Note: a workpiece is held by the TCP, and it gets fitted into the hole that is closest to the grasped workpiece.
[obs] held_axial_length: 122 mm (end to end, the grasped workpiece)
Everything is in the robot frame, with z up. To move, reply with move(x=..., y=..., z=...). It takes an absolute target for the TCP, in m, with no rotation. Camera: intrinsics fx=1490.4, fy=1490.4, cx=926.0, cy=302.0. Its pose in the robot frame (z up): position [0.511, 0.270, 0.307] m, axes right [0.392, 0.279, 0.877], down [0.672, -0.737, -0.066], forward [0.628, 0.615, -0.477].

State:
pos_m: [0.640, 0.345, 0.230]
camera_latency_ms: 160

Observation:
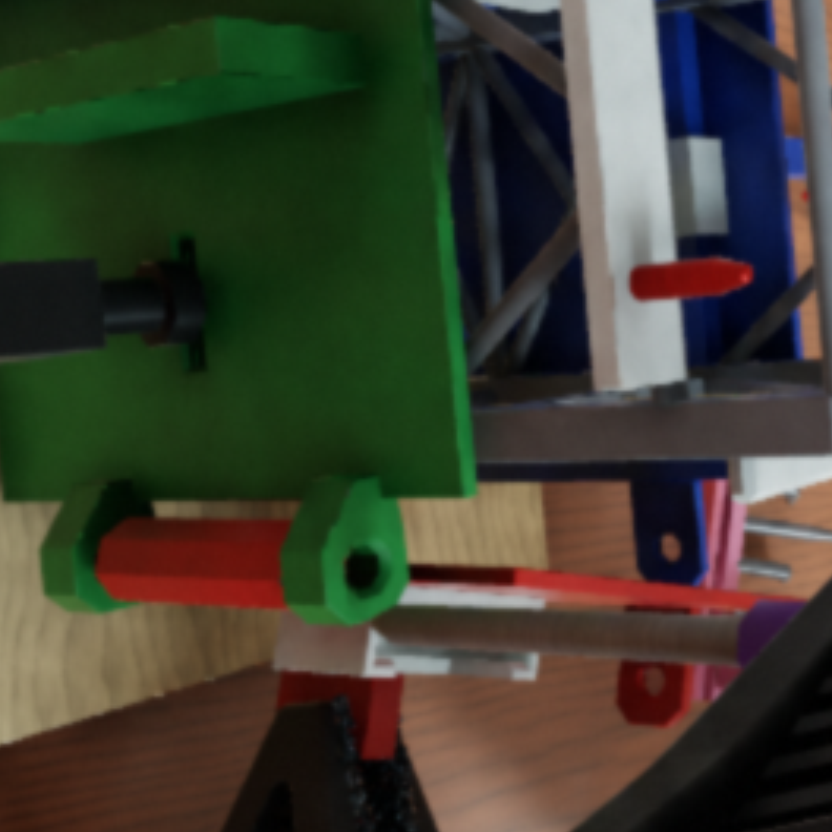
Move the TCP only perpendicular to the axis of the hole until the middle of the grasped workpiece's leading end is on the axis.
move(x=0.636, y=0.352, z=0.230)

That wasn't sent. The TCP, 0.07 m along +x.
move(x=0.710, y=0.345, z=0.230)
